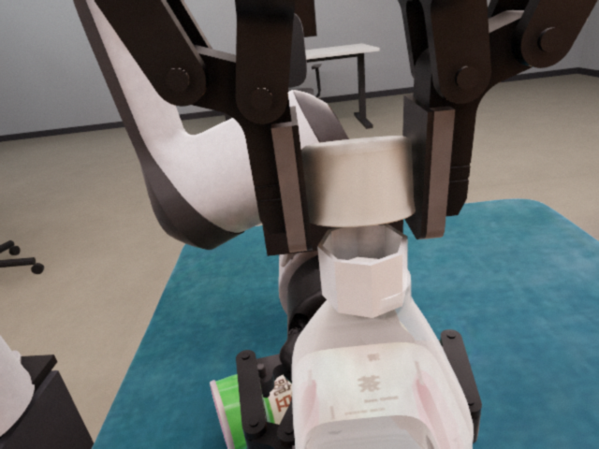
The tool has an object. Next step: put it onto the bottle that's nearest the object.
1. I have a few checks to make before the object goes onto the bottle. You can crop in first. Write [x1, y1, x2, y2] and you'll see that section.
[270, 80, 500, 310]
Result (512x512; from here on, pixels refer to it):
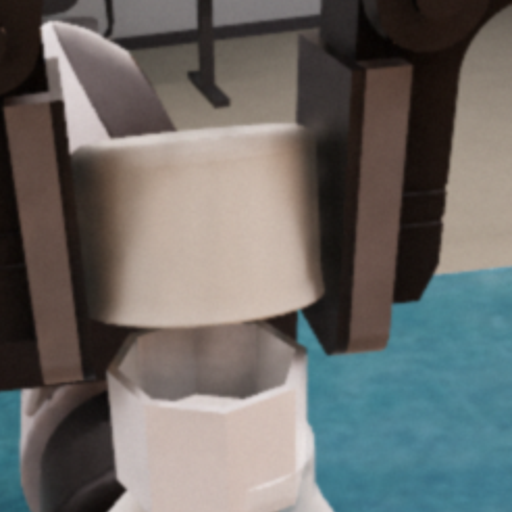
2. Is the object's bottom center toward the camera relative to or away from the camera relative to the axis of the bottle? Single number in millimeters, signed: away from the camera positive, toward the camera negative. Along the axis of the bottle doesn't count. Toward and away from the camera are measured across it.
5.0
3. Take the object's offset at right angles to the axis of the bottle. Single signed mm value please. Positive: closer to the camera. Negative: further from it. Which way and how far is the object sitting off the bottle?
-5.0
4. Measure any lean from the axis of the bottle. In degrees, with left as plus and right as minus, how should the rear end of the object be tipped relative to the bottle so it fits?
-2°
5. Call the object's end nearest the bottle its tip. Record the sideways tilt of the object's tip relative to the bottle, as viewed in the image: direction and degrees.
Right, 2°
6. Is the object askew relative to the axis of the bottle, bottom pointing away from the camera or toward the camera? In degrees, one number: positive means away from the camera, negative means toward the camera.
-13
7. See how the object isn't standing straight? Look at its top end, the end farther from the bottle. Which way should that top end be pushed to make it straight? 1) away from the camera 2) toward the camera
2
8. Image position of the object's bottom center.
[199, 297]
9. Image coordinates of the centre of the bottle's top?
[206, 358]
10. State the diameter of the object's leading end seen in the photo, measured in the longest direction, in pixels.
247
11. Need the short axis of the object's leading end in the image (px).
53
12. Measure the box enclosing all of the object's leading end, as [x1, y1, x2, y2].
[79, 273, 325, 328]
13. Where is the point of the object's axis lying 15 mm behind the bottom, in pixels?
[191, 184]
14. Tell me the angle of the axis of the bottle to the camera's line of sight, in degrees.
61
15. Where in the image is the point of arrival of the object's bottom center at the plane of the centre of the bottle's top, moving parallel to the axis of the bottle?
[201, 341]
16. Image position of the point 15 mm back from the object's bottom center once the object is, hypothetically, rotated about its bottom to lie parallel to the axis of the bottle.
[195, 190]
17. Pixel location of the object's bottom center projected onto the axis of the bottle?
[204, 314]
